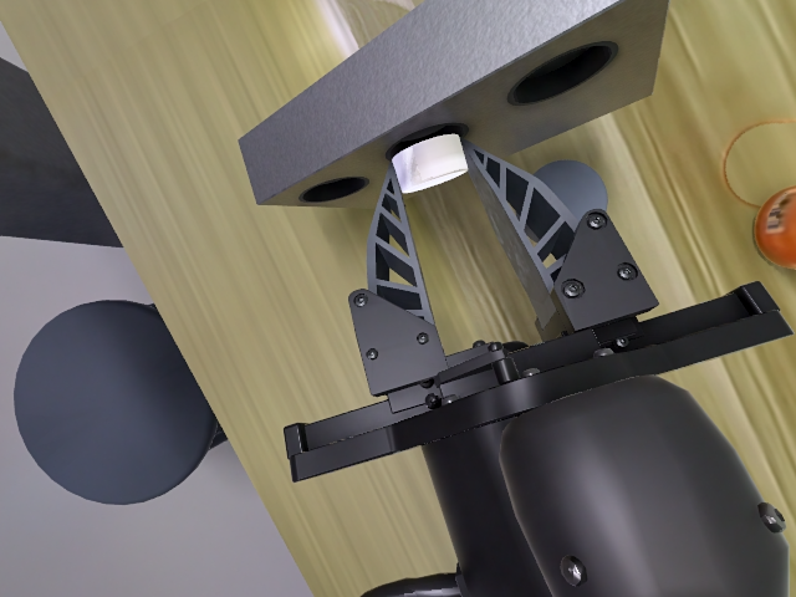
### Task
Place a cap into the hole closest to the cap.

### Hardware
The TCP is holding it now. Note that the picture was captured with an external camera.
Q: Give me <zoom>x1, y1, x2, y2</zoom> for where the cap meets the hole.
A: <zoom>360, 80, 500, 220</zoom>
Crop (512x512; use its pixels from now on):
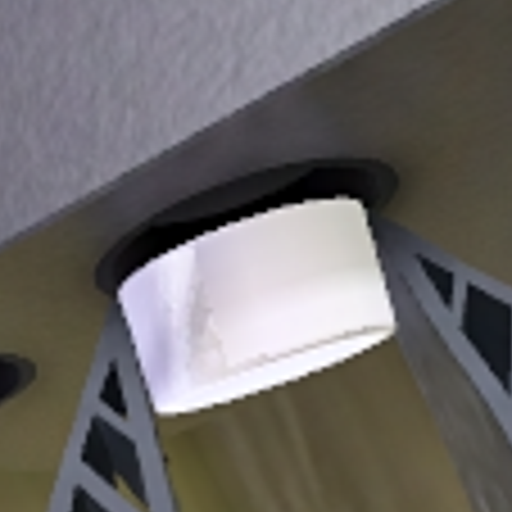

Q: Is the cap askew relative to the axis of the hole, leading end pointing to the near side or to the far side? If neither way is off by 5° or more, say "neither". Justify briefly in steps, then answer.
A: If it were straight, the cap would be seen about 73° from end-on
It's seen about 80° from end-on
Its back end leans 80 - 73 = 7° to the far side, so its leading end points to the near side
Answer: near side

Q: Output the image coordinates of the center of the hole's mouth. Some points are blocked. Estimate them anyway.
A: (244, 235)

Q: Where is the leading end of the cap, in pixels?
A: (237, 246)

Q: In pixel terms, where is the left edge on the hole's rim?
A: (112, 281)

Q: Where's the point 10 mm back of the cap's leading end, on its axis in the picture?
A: (264, 338)

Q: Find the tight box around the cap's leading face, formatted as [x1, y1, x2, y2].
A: [116, 193, 360, 294]

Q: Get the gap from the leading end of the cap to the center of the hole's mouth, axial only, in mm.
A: 1.9 mm

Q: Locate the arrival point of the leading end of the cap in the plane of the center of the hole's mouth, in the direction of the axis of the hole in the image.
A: (232, 229)

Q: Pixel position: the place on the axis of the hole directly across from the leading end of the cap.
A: (249, 252)
